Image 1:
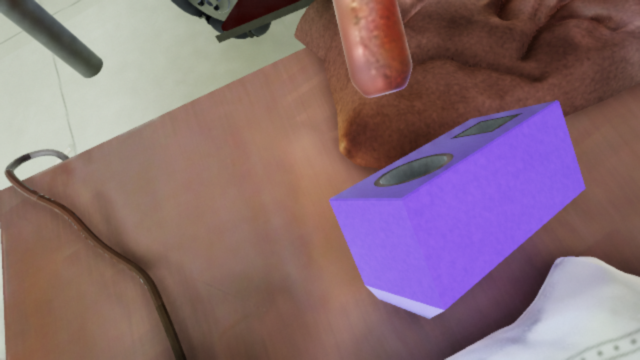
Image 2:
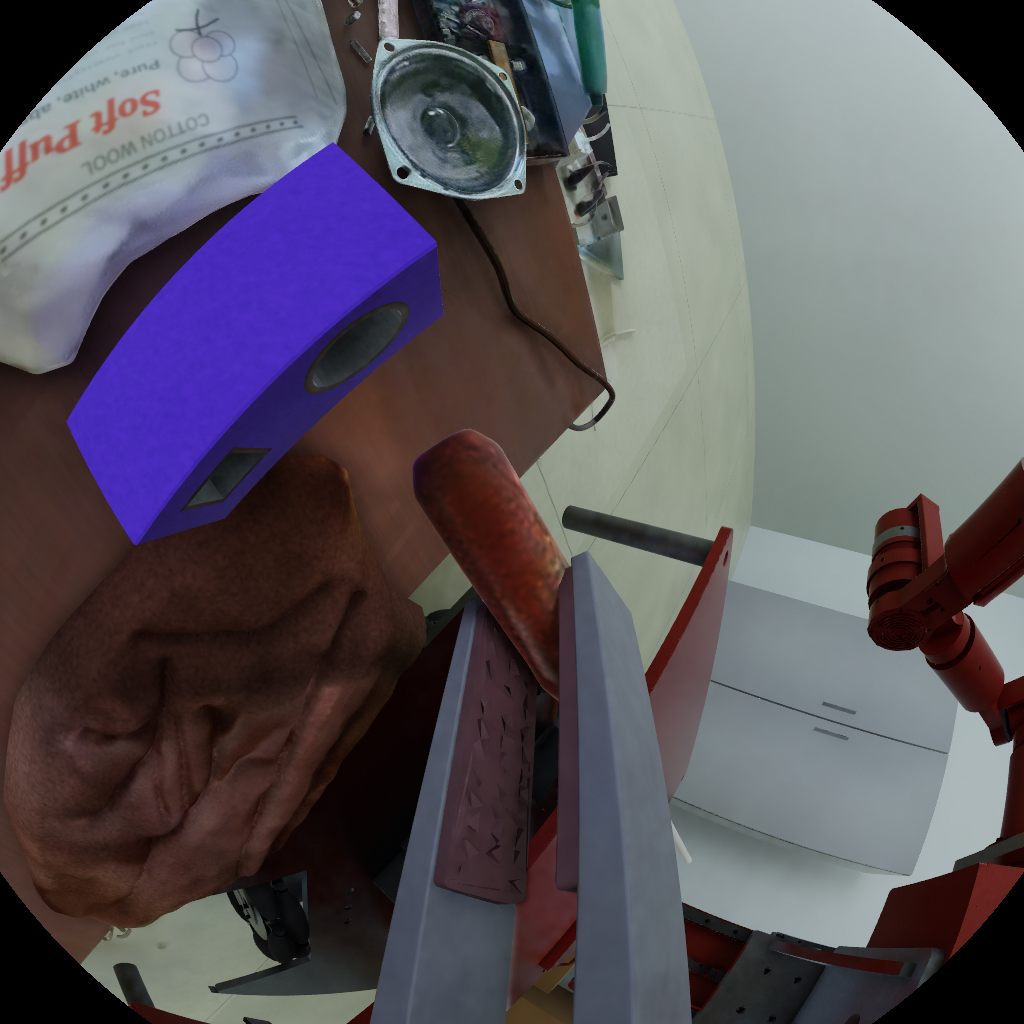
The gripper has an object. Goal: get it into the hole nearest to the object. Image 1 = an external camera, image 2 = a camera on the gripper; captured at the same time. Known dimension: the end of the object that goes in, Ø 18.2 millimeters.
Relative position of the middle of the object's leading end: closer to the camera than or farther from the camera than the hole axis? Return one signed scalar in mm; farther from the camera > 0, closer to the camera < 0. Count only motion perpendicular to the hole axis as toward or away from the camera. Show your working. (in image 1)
Image 1: leading end at [386, 93], hole at [412, 169]
Image 2: leading end at [439, 443], hole at [358, 349]
Let g be the gap along the axis, d the offset away from image 1's camera, and s the offset to the right in image 1
s ≈ 0.7 mm
In image 1 it looks 23.5 mm out along the axis: 0.97 g + 0.23 d = 23.5
In image 2 it looks 0.4 mm across the axis (right is positive): -0.63 d - 0.78 s = 0.4
Solving: g = 24.6 mm, d = -1.5 mm
So: -1.5
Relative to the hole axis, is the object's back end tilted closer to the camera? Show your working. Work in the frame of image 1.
If it were straight, the object would be seen about 88° from end-on
It's seen about 93° from end-on
Its back end leans 93 - 88 = 5° farther from the camera, so its leading end points closer to the camera
So: No
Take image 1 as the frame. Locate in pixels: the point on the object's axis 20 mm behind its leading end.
[370, 25]
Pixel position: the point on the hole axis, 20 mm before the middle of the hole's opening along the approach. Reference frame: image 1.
[389, 108]
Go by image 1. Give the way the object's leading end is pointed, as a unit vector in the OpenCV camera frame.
[0.24, 0.96, 0.10]
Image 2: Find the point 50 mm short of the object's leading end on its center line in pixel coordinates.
[570, 657]
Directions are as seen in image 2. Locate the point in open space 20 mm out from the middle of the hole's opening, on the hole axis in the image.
[423, 426]
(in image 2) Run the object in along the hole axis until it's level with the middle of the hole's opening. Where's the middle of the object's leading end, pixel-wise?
[358, 345]
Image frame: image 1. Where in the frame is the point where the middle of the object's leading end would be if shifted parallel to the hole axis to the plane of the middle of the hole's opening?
[415, 169]
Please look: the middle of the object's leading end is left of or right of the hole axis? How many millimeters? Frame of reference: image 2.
Right, 0.4 mm
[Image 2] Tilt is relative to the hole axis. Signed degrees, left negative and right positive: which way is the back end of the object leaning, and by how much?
-9°
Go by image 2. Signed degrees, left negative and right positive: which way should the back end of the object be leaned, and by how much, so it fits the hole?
+9°
